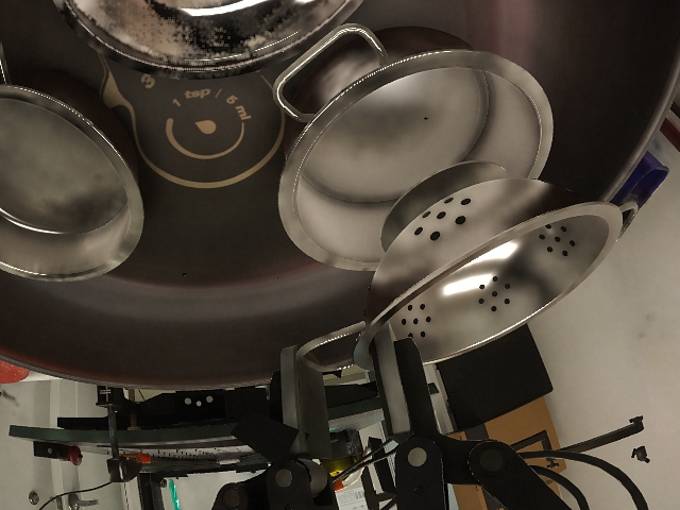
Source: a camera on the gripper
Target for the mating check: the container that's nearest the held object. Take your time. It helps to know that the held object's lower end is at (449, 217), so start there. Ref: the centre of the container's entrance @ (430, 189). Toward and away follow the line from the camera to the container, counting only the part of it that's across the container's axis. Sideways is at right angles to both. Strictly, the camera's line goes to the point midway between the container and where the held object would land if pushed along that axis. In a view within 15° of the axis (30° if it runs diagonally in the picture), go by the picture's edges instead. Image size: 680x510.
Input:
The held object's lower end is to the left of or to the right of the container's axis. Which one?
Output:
right
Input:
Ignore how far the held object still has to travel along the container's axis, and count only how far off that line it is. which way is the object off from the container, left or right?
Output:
right
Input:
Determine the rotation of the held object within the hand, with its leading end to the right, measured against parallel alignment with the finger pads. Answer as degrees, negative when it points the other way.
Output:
-5.7
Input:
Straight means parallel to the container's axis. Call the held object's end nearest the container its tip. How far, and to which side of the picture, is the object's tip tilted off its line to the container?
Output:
2.1° to the left
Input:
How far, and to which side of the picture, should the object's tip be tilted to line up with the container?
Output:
2.1° to the right
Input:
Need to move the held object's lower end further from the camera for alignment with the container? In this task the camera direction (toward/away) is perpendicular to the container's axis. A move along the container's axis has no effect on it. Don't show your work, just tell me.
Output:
no
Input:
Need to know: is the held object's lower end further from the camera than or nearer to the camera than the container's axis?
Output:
further
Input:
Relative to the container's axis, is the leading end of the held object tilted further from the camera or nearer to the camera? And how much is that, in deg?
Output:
further, 0.5 deg
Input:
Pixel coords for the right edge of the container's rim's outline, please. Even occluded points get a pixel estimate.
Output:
(542, 129)
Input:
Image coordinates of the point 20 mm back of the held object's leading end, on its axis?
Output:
(472, 259)
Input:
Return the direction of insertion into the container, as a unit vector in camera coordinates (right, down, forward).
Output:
[-0.23, -0.82, 0.53]
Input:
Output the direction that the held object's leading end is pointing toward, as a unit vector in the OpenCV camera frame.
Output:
[-0.26, -0.80, 0.55]
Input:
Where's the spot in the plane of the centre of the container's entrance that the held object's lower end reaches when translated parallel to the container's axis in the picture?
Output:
(448, 215)
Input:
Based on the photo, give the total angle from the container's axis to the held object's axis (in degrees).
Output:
2.2 deg
